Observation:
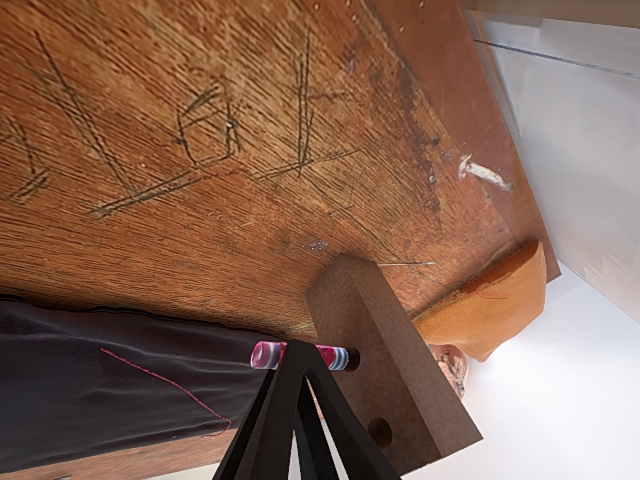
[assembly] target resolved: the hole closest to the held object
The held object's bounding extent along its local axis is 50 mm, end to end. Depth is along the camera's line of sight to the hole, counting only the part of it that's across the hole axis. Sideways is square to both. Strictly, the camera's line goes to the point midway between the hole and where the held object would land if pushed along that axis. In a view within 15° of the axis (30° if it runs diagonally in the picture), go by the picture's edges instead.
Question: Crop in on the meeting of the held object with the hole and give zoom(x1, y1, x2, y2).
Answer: zoom(220, 280, 360, 420)
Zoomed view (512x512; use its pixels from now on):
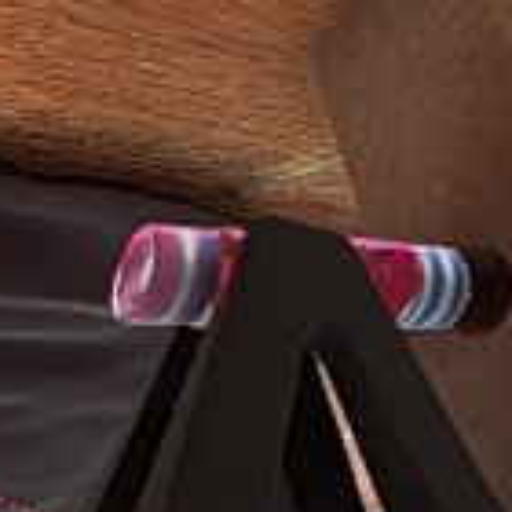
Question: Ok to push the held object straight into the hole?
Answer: Not yet. Swing the held object's tail end 3° down in the image, pivoting on its leading end. Move the held object 1 mm down in the image and 4 mm closer to the camera. Then push it straight in.
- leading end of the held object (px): (443, 287)
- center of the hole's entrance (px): (477, 289)
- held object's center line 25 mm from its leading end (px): (303, 280)
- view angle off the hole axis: 46°
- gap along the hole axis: 3 mm
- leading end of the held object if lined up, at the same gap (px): (461, 290)
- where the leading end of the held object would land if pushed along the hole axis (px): (459, 286)
